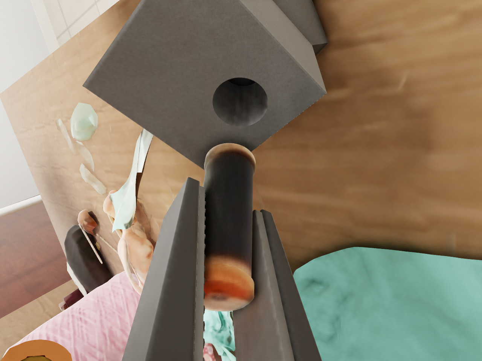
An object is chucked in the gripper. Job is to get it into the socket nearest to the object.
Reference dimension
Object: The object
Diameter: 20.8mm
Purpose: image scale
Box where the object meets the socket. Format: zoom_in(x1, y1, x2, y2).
zoom_in(70, 20, 370, 320)
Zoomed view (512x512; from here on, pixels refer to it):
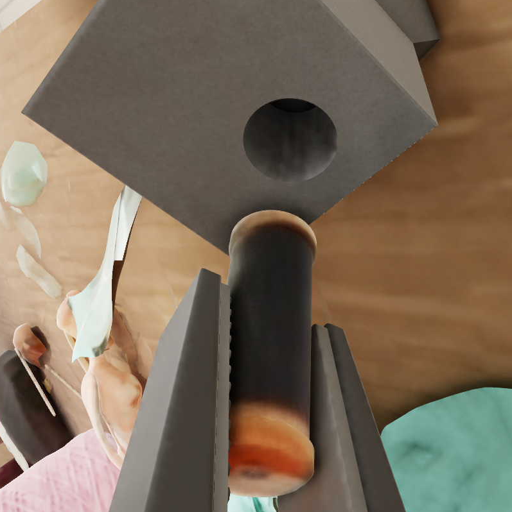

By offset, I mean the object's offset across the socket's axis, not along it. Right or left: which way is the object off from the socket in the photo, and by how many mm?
Left, 2.1 mm

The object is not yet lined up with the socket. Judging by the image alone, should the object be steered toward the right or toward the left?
Toward the right

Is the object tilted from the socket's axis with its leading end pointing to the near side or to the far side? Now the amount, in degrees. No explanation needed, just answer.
near side, 1 degree

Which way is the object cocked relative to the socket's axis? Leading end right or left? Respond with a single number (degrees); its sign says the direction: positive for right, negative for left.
0

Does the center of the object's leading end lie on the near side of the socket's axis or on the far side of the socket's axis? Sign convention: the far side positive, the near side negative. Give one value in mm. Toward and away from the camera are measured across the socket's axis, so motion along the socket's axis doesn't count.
21.1

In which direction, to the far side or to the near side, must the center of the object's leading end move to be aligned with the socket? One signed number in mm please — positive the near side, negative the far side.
21.1

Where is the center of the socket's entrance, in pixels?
(290, 142)

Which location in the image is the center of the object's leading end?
(273, 242)

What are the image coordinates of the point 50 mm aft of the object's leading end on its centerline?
(256, 427)

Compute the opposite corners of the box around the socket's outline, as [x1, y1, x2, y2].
[243, 98, 337, 182]

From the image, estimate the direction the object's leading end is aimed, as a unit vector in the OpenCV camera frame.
[0.04, -0.70, 0.71]

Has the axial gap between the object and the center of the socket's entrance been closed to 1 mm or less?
no

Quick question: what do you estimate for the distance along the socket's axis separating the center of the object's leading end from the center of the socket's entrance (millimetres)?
11.1 mm

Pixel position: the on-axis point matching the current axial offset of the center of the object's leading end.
(288, 169)

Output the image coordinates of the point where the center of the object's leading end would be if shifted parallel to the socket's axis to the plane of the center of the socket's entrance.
(276, 214)

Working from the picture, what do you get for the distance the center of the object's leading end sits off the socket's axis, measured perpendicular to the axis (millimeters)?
21.2 mm
